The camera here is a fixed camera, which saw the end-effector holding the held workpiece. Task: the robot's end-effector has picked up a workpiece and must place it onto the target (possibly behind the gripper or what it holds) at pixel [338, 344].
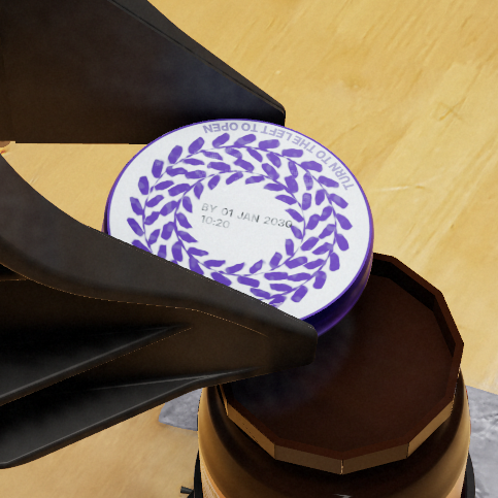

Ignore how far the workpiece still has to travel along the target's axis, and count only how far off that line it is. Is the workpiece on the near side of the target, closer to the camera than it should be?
No

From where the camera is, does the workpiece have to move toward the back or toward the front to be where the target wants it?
front

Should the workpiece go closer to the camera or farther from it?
Closer

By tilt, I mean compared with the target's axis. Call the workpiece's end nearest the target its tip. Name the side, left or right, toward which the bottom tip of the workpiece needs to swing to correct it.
right

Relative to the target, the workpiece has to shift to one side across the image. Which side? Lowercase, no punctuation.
right
